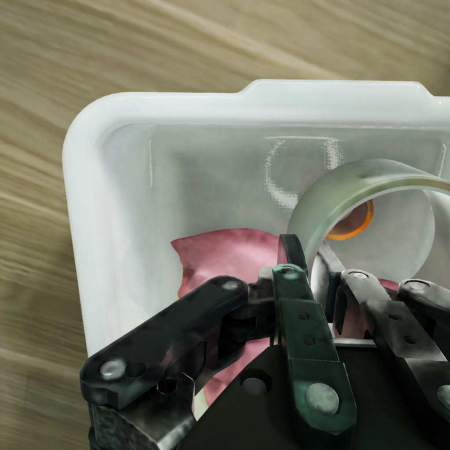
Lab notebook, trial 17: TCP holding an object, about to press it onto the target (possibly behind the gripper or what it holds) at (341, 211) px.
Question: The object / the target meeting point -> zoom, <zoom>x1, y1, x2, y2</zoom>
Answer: <zoom>180, 70, 450, 340</zoom>
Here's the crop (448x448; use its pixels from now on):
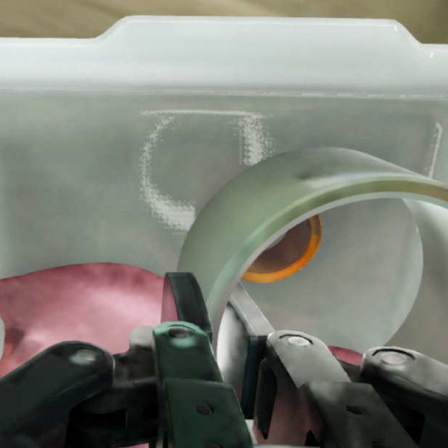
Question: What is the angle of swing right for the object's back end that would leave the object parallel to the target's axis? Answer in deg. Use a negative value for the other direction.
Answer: 0
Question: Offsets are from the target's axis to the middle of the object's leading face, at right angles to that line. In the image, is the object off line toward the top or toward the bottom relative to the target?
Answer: Toward the top
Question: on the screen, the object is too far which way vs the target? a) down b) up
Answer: b
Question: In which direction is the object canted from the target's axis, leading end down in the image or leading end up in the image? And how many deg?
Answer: down, 1 deg
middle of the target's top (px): (267, 235)
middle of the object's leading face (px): (305, 279)
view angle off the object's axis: 28 deg
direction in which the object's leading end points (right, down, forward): [0.03, -0.33, 0.94]
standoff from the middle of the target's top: 66 mm
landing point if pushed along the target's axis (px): (254, 222)
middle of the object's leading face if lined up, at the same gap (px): (321, 295)
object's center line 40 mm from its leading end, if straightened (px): (355, 336)
